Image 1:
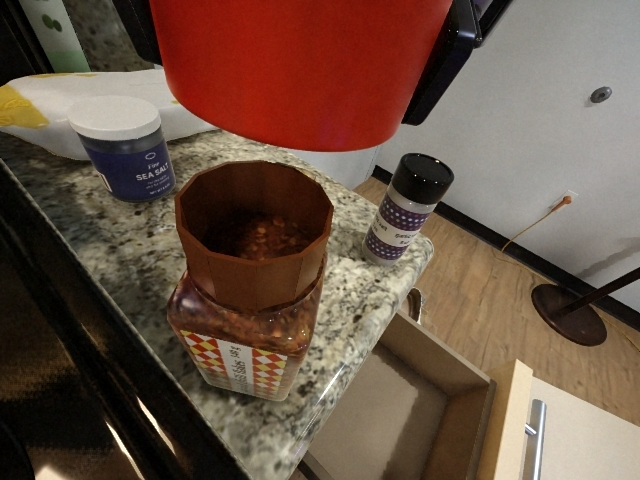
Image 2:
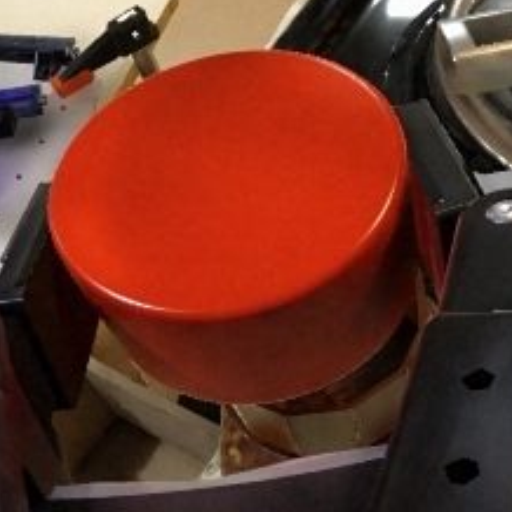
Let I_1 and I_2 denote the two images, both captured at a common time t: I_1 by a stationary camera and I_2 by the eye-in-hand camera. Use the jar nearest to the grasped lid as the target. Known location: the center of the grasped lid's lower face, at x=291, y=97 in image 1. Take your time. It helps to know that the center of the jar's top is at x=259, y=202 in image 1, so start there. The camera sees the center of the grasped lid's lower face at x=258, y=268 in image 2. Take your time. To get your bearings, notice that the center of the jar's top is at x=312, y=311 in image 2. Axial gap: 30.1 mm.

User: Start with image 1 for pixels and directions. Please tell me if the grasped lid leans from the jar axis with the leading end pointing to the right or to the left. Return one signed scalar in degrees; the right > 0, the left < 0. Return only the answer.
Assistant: -1
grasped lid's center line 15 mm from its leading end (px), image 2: x=239, y=218
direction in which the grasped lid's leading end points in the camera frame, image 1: [-0.20, 0.66, 0.73]

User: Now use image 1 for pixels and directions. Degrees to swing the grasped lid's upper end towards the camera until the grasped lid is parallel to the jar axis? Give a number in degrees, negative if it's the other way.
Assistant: 0
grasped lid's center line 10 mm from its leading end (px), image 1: x=296, y=49
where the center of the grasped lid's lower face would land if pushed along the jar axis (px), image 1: x=282, y=192
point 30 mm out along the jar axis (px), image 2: x=289, y=230

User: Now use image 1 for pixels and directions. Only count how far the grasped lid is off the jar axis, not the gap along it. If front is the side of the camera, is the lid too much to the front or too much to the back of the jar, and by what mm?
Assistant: Too much to the back, 6 mm.

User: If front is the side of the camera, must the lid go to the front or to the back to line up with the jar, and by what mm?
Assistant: To the front, 6 mm.
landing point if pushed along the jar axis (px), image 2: x=286, y=346
